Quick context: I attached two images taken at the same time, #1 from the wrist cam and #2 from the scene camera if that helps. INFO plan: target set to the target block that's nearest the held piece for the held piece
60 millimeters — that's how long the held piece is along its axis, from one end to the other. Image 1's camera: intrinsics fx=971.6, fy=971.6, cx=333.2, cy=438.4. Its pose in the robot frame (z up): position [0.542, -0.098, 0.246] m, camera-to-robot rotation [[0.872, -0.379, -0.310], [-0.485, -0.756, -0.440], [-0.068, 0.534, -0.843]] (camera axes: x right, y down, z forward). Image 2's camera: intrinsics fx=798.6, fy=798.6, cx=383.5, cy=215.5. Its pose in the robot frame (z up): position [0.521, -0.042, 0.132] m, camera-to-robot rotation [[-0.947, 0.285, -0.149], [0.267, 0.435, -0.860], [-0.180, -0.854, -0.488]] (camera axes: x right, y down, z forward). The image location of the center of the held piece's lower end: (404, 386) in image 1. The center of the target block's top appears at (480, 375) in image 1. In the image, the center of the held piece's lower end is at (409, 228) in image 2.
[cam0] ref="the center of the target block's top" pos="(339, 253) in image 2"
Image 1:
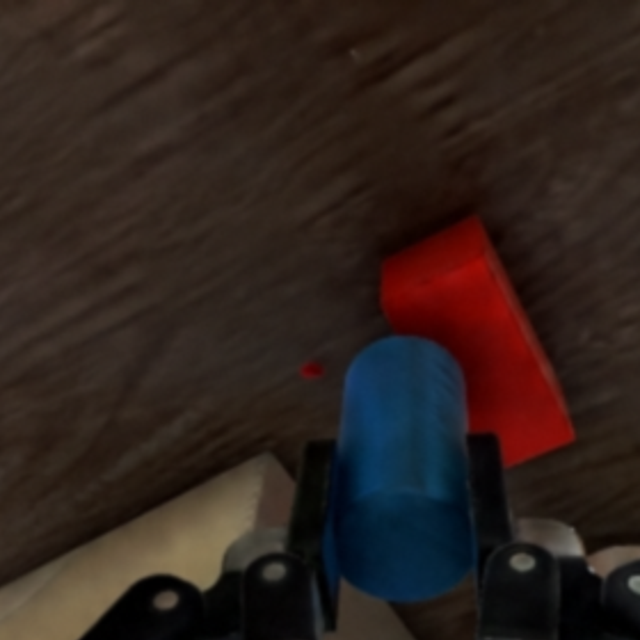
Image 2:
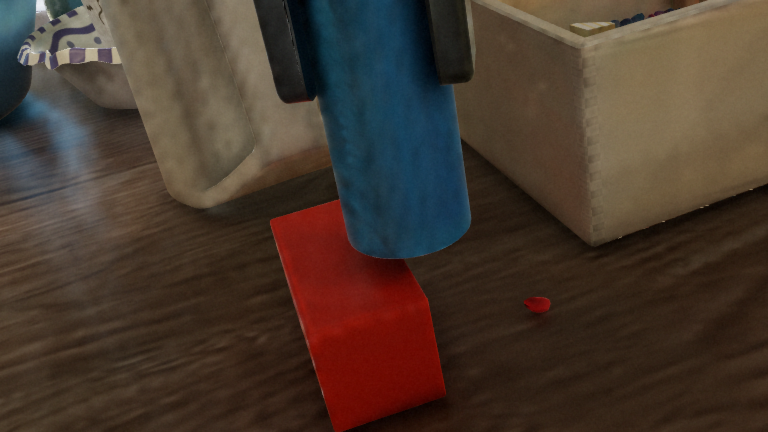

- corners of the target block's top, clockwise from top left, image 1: (377, 305), (484, 254), (577, 441), (478, 480)
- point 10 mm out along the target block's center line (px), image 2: (330, 219)
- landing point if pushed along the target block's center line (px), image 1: (404, 373)
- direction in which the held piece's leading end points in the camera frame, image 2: [0.17, 0.88, 0.44]
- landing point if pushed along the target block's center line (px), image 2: (413, 251)
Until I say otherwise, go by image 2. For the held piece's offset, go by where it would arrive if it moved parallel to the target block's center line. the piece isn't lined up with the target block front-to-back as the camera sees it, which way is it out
forward, toward the camera
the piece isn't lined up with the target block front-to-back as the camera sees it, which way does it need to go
back, away from the camera
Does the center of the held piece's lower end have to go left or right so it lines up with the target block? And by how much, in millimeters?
17.9 mm left
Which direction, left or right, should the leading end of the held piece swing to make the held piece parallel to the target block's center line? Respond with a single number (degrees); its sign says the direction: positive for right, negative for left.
1
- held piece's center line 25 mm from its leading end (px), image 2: (392, 130)
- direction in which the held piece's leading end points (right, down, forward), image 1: [0.07, -0.58, 0.81]
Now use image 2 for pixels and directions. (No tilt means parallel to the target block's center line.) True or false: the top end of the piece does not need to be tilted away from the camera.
True
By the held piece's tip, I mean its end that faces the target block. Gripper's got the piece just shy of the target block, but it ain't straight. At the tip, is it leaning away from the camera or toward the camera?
Toward
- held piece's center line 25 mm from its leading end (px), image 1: (403, 446)
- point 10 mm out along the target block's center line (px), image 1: (483, 395)
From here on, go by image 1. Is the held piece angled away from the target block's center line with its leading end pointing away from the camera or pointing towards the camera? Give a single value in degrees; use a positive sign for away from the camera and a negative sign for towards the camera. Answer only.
-3
